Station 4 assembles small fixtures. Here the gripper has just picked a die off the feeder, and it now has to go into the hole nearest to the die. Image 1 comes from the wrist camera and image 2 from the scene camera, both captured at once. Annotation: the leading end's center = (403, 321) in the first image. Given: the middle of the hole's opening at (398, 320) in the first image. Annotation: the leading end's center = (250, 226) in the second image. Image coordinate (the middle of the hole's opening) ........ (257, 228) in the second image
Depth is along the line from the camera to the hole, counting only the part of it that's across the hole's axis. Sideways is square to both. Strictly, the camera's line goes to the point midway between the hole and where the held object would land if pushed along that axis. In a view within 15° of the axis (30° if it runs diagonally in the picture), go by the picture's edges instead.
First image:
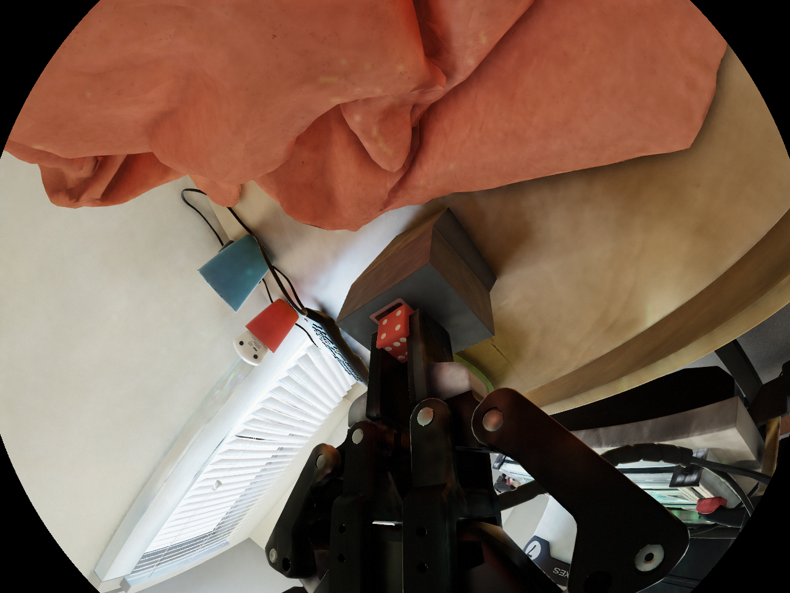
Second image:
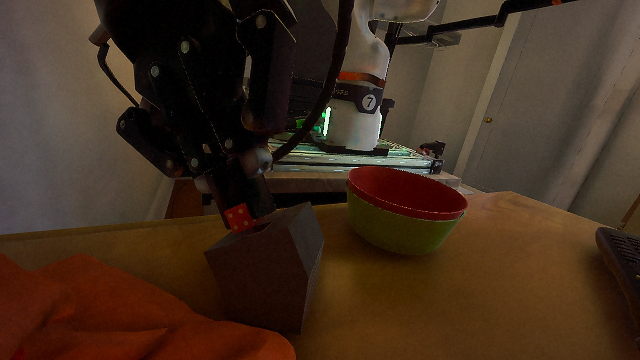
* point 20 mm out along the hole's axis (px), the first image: (390, 358)
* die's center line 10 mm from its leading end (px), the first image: (402, 340)
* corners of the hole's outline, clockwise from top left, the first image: (373, 317), (399, 301), (423, 324), (397, 337)
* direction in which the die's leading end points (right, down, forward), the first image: [0.05, -0.66, 0.75]
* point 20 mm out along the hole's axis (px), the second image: (244, 197)
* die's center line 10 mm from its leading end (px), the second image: (243, 211)
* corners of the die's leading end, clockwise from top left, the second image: (233, 234), (246, 226), (265, 219), (253, 226)
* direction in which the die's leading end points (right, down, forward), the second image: [0.39, 0.92, 0.03]
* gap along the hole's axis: 3 mm
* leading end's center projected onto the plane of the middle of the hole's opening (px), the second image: (251, 230)
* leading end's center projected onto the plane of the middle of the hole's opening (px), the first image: (404, 316)
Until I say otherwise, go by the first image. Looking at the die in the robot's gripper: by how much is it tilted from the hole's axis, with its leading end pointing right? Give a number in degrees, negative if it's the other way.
-6
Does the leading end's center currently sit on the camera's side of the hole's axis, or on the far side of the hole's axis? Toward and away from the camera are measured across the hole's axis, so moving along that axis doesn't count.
camera's side
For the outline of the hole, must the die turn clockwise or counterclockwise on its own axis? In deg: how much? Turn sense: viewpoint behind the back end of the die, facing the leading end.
0°
